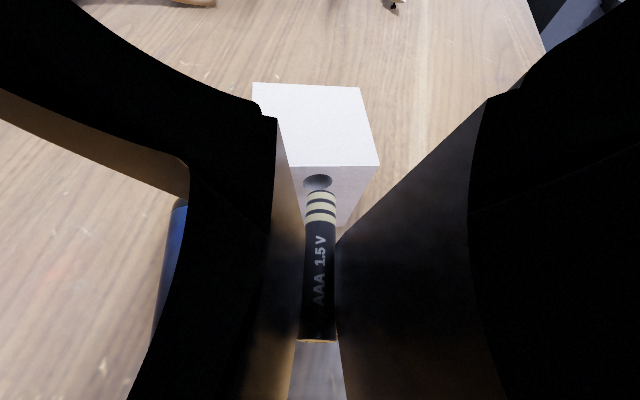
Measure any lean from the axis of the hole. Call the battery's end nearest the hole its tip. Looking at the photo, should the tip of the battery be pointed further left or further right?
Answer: It should be pointed further left.
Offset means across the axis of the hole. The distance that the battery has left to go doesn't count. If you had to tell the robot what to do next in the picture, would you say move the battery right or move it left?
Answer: I'd say move it left.
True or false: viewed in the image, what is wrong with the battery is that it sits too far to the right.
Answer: True
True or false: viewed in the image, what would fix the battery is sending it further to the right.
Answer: False
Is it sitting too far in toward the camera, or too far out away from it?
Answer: Too far in toward the camera
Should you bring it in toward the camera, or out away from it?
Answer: Out away from it
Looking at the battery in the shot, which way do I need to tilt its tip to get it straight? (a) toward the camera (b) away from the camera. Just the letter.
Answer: a
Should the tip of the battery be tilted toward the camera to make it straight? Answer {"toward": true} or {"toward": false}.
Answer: {"toward": true}
